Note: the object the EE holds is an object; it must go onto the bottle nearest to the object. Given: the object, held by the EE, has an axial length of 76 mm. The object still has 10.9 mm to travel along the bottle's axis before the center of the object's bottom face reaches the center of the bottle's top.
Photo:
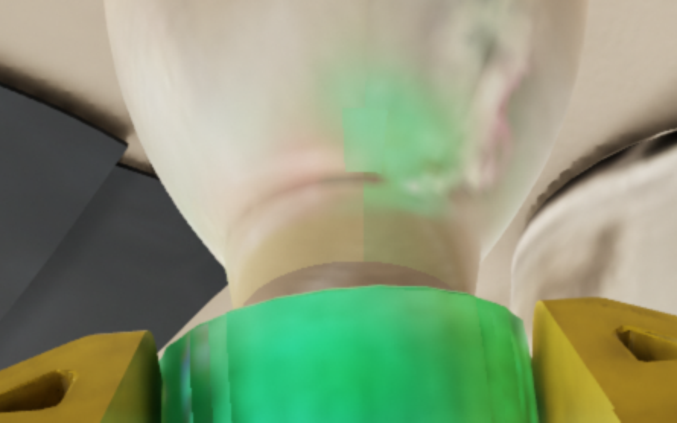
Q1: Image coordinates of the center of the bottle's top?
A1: [353, 328]
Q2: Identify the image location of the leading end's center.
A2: [343, 348]
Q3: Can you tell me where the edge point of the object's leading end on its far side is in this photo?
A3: [341, 400]
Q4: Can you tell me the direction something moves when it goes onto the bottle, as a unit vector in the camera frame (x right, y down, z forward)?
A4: [-0.02, -0.72, 0.70]
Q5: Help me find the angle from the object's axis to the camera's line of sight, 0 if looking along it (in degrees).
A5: 72
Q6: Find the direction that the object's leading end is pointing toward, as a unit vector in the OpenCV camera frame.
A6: [-0.10, -0.85, 0.52]
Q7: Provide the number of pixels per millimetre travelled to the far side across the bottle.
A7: 5.2
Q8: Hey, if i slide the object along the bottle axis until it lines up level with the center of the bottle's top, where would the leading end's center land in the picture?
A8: [342, 245]
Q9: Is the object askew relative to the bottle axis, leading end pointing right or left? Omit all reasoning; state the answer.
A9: Left
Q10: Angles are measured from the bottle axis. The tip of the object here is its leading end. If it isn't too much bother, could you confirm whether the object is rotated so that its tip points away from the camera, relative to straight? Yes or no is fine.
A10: No
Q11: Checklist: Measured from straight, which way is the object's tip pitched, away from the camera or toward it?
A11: The tip is pitched 13° toward the camera.
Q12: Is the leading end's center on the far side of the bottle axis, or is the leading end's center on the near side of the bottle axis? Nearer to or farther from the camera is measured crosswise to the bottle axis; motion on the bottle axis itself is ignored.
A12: Near side
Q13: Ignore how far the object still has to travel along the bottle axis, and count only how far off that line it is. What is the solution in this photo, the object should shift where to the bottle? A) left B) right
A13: B
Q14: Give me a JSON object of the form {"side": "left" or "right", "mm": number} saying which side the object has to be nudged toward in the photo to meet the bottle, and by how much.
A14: {"side": "right", "mm": 1}
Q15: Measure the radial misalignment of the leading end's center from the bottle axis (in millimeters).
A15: 15
